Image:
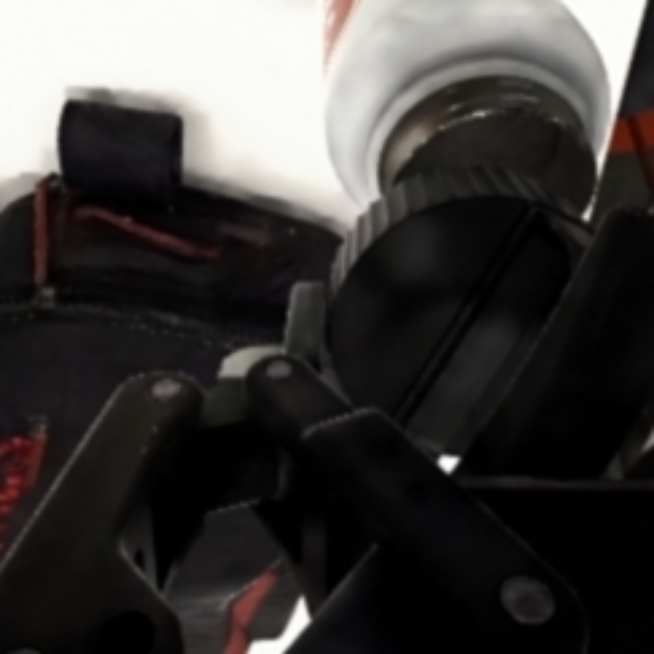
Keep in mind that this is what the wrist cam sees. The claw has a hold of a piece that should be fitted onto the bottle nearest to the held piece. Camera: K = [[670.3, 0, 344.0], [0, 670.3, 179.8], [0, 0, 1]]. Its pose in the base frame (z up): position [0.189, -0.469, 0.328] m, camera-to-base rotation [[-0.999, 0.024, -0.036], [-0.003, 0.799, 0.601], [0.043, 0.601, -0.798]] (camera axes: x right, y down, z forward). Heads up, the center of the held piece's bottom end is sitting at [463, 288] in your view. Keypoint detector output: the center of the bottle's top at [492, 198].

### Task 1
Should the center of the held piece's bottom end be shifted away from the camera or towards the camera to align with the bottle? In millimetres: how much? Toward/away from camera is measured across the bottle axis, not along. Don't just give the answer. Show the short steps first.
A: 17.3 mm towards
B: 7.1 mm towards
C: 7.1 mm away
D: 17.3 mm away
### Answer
Leading end at [463, 288], bottle at [492, 198]
Gap along the axis ≈ 22.6 mm
Pushed straight on, it lands at [448, 230]
Its miss has a component of 18.9 px away from the camera
Scale that way ≈ 2.68 px/mm
Offset = 18.9 / 2.68 = 7.1 mm
Final answer: B
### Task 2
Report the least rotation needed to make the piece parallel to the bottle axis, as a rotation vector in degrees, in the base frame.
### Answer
[-17, -2, 0]
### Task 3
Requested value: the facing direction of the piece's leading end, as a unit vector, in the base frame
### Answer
[-0.04, 0.29, -0.95]
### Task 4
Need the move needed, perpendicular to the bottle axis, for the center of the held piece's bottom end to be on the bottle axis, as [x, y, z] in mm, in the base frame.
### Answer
[-11.0, -11.3, 0.0]
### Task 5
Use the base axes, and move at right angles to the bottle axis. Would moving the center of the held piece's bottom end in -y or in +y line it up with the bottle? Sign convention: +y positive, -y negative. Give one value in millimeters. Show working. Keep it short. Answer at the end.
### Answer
Move right ≈ 14.1 mm, along [-0.94, -0.33, 0.00]
Move away from the camera ≈ -7.1 mm, along [-0.33, 0.94, 0.00]
y: 14.1 × -0.33 + -7.1 × 0.94 = -11.3 mm
Final answer: -11.3
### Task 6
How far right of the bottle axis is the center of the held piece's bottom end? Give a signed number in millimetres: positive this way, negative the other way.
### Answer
-14.1
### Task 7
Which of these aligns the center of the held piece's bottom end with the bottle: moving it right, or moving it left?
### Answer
right
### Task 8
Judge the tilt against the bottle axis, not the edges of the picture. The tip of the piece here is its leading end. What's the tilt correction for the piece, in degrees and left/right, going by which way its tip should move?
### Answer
3° right
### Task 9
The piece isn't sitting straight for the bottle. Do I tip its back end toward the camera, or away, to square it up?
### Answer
Away
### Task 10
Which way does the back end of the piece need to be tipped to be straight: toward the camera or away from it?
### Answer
The back end needs to be tipped away from the camera.
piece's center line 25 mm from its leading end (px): [482, 343]
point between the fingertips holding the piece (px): [465, 306]
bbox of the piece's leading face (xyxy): [330, 162, 596, 398]
